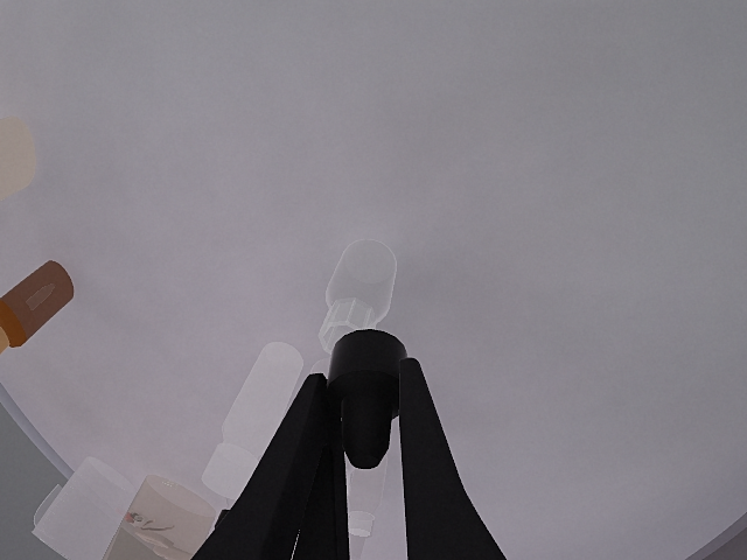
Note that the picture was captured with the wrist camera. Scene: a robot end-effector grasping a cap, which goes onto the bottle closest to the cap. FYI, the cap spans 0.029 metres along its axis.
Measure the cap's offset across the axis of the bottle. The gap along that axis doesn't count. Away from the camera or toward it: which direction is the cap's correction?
Away from the camera.
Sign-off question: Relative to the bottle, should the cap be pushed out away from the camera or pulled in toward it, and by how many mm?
Out away from the camera, 3.0 mm
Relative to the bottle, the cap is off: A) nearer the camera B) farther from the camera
A
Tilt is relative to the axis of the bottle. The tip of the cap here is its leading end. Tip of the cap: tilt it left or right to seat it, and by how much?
Right by 5.9°
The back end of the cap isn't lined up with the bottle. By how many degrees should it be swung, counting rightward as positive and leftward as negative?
-5.9°
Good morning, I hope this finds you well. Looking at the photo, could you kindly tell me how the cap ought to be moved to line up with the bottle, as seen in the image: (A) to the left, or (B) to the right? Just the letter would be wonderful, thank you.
A
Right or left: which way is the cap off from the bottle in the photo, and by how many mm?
Right, 7.3 mm
